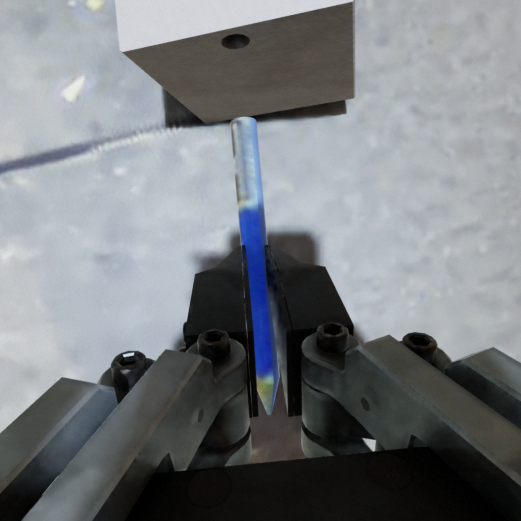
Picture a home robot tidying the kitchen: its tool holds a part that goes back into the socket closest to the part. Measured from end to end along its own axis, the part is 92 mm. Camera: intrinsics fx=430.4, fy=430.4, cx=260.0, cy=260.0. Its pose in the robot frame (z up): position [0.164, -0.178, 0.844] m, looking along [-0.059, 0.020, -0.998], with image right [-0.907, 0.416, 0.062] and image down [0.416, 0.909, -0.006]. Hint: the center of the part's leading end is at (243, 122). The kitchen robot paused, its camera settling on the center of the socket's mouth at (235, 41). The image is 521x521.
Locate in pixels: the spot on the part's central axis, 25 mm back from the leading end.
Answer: (250, 199)
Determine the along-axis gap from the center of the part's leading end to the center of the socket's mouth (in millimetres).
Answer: 24.8
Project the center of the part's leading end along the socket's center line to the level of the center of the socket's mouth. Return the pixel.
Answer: (235, 44)
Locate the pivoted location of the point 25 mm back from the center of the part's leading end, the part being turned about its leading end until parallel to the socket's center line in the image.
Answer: (250, 200)
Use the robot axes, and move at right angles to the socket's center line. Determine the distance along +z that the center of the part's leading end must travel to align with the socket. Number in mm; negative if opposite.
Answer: 1.8
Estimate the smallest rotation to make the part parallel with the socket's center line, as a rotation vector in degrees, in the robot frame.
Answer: [-4, 1, 1]
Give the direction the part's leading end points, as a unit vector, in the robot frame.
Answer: [-0.34, -0.94, -0.07]
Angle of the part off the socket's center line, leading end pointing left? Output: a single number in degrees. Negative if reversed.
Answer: -0.4
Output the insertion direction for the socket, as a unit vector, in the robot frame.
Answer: [-0.33, -0.94, 0.00]
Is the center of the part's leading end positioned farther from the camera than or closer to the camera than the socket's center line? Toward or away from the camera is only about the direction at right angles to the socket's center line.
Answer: Farther
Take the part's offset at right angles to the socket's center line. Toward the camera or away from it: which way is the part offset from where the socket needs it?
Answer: Away
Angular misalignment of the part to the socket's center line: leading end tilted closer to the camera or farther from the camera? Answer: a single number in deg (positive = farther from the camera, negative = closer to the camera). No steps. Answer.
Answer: 3.8
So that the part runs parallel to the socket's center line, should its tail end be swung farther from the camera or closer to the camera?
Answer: Farther
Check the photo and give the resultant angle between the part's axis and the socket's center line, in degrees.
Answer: 3.9
